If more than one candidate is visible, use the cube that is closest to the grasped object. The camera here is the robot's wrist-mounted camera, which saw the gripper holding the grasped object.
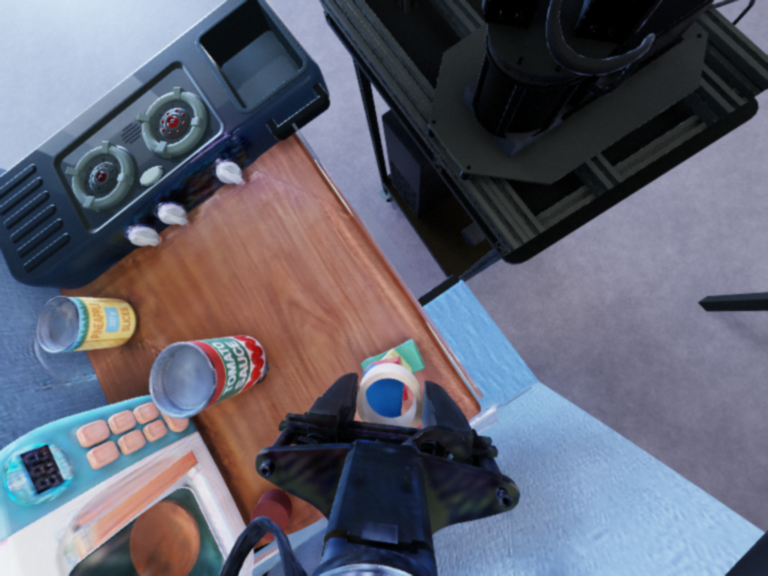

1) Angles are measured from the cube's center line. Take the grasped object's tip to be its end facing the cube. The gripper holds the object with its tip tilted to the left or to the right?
The tip is tilted to the left.
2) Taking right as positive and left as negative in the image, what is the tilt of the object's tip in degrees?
-6°
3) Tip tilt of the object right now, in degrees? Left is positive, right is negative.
+6°
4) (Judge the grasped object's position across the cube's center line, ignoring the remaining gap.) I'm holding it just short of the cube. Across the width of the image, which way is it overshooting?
To the right.
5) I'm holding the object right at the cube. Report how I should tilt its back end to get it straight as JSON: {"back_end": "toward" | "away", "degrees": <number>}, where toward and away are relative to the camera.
{"back_end": "toward", "degrees": 7}
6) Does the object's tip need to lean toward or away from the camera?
It needs to lean away from the camera.
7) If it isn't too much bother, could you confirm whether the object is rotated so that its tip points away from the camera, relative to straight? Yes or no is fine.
No
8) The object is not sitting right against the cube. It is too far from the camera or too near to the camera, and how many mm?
Too near to the camera, by 6 mm.
